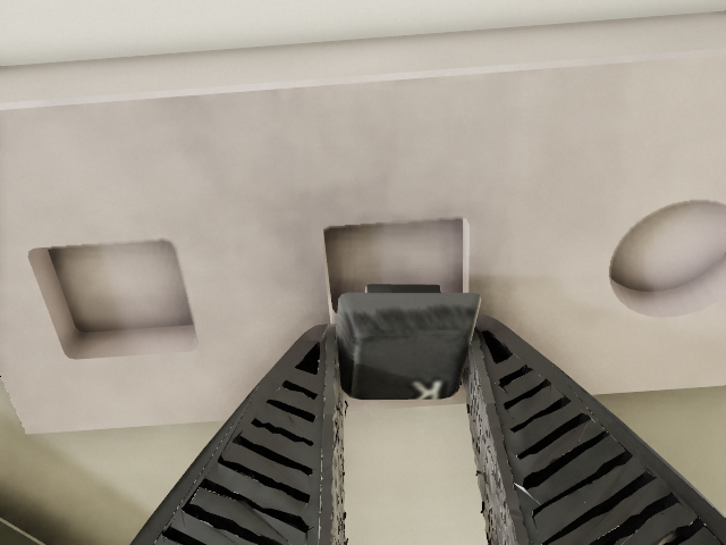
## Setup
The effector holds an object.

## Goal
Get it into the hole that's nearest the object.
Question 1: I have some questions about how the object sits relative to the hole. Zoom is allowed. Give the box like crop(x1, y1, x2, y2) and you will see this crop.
crop(270, 210, 550, 490)
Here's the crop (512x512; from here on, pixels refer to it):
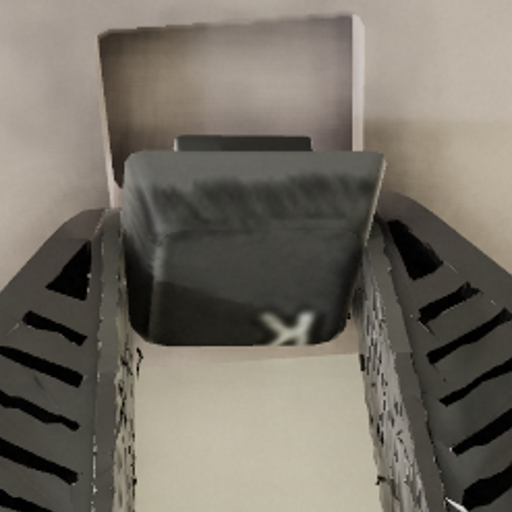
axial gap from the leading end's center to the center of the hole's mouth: 3.7 mm
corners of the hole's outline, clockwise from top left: [90, 31], [364, 11], [362, 222], [115, 239]
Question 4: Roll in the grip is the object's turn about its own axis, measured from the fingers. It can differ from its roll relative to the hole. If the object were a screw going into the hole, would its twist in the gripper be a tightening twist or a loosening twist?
It would be a tightening twist of 8 degrees.
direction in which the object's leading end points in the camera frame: [-0.07, -0.70, 0.71]
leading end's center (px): [236, 182]
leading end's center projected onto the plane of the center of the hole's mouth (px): [233, 152]
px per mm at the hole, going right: 13.2
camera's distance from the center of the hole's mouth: 11.1 cm
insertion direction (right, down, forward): [-0.03, -0.58, 0.81]
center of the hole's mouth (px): [233, 131]
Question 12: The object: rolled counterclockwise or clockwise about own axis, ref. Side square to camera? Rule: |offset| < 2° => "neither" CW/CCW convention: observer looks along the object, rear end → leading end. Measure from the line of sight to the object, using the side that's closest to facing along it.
clockwise
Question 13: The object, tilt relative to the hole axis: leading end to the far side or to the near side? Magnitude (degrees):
near side, 9°
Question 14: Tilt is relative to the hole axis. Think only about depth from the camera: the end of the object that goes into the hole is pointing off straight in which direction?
Toward the camera
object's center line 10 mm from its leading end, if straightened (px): [246, 272]
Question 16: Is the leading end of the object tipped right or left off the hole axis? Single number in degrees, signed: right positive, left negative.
-1
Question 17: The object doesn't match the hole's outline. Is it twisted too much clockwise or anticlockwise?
clockwise
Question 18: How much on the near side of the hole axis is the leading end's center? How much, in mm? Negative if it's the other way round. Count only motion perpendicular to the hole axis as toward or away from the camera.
-2.0
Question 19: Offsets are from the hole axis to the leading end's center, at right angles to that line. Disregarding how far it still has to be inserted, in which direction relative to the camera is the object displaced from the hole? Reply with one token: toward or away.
away
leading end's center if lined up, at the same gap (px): [236, 161]
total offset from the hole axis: 2.0 mm
